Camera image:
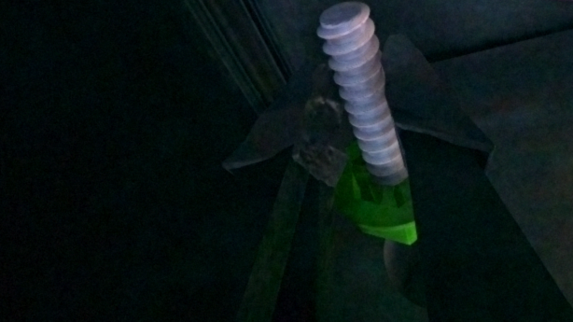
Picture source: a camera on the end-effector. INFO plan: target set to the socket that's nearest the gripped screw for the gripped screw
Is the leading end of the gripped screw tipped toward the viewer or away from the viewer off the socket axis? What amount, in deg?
Toward, 7°

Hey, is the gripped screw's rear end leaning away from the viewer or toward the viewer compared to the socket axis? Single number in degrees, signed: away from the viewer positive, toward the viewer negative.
7
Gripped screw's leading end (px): x=402, y=201
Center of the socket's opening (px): x=440, y=248
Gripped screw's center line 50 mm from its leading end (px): x=353, y=51
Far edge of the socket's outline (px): x=425, y=198

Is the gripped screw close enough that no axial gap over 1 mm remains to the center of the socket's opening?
No
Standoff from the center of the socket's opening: 26 mm
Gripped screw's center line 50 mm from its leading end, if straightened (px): x=360, y=66
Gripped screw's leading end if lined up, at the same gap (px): x=429, y=201
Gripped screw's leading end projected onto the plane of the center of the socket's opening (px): x=416, y=247
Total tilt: 7°
